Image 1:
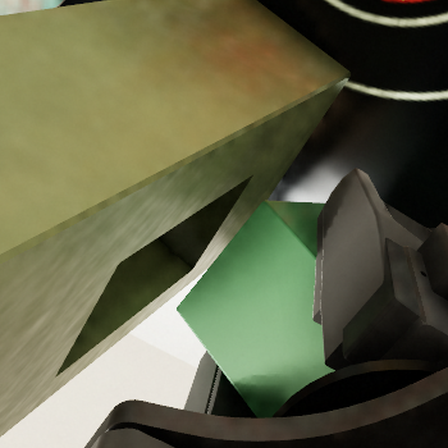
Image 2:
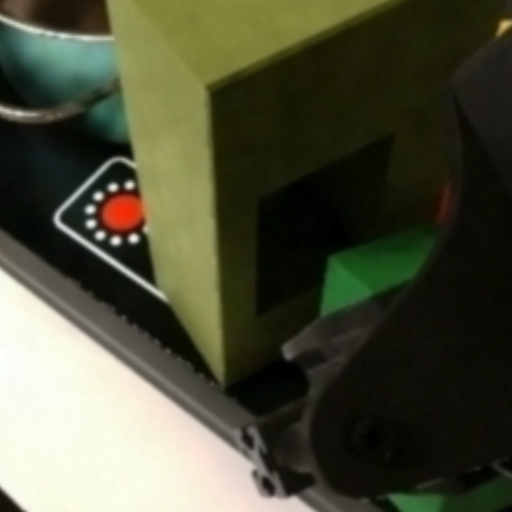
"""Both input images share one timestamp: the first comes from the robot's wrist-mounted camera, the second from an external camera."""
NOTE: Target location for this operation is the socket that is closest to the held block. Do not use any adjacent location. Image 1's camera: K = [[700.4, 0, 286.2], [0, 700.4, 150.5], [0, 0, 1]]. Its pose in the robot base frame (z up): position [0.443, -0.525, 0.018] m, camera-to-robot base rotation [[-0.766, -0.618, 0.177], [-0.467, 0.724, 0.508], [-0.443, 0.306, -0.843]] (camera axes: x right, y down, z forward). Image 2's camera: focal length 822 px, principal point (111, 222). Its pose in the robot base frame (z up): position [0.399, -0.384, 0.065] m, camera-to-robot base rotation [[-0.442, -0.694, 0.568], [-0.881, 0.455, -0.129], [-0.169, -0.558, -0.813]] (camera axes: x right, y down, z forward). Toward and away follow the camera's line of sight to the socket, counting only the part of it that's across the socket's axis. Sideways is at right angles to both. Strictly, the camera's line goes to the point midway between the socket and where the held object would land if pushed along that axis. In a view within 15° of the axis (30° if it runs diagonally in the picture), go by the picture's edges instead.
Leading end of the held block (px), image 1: (275, 250)
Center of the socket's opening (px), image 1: (163, 267)
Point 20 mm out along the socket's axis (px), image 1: (249, 343)
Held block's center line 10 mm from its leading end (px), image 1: (309, 289)
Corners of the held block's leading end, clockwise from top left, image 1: (263, 198), (358, 202), (284, 289), (173, 308)
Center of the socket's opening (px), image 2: (319, 232)
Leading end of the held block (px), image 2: (369, 315)
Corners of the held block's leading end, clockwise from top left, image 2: (327, 255), (438, 219), (404, 366), (305, 405)
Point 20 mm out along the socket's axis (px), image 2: (385, 312)
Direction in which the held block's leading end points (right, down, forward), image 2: [-0.41, -0.50, 0.76]
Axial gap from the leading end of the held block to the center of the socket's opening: 12.1 mm
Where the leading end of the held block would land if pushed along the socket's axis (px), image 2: (333, 271)
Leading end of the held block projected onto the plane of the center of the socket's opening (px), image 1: (227, 210)
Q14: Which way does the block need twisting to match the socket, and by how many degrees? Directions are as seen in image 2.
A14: Counterclockwise, 14.0°
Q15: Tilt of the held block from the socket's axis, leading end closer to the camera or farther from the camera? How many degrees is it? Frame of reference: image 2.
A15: Farther, 14.1°
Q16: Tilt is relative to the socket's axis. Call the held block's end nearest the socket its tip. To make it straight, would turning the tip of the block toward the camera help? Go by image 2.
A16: Yes
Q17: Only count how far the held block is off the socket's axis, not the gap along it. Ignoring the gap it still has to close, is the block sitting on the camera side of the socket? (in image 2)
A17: No
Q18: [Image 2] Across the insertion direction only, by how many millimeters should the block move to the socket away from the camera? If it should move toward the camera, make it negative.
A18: -18.8 mm
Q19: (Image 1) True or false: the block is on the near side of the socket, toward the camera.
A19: False
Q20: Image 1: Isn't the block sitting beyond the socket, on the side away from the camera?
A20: Yes
